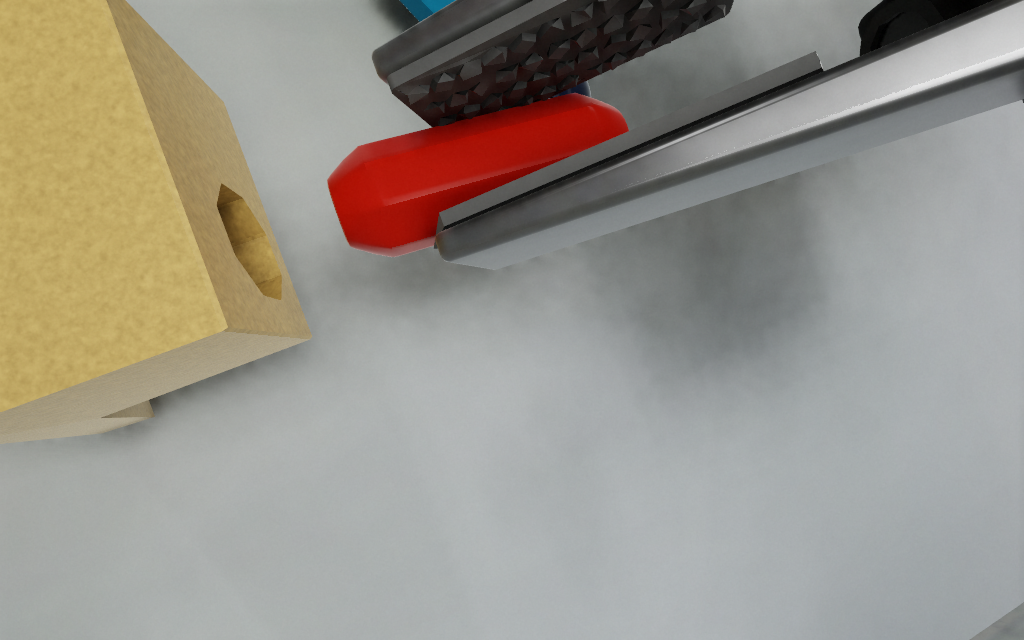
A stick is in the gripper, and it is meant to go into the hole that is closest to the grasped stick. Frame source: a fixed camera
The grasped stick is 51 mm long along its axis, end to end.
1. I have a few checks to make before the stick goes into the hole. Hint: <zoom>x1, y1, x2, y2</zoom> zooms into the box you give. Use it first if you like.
<zoom>160, 0, 680, 520</zoom>
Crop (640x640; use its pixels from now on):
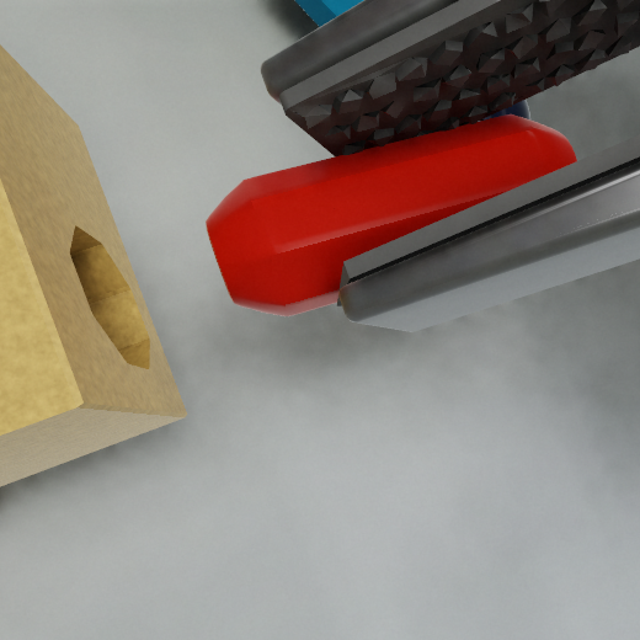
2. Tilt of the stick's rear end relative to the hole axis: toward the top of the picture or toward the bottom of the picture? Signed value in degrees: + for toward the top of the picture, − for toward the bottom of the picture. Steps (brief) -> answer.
Leading end at [219, 263]
30 mm back along its center line: [431, 205]
If it were straight, that would be at [432, 189]
The difference has a component of 15.9 px toward the bottom of the picture
At about 7.55 px/mm, that's 15.9 / 7.55 = 2.1 mm
Its rear end leans asin(2.1 / 30) = 4° that way, so its leading end points toward the top of the picture
=> -4
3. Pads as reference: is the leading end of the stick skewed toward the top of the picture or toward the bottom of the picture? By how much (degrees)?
0 deg
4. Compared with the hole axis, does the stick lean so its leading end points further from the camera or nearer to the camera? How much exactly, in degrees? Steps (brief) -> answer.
If it were straight, the stick would be seen about 83° from end-on
It's seen about 88° from end-on
Its rear end leans 88 - 83 = 5° further from the camera, so its leading end points nearer to the camera
=> Nearer, 5 deg
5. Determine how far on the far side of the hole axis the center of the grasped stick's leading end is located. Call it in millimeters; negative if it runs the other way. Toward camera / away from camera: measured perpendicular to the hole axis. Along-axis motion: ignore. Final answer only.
-0.1
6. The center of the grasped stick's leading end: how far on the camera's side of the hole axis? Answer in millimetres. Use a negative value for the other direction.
+0.1
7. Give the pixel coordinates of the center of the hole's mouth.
[114, 300]
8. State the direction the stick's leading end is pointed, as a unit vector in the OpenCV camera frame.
[-0.93, 0.31, -0.21]
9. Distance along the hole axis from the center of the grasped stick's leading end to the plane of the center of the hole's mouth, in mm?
14.0 mm
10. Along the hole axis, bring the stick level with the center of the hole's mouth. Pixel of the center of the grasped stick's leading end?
[113, 300]
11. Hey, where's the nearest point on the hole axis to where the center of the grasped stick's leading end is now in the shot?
[219, 263]
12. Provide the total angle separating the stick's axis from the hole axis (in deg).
7 deg
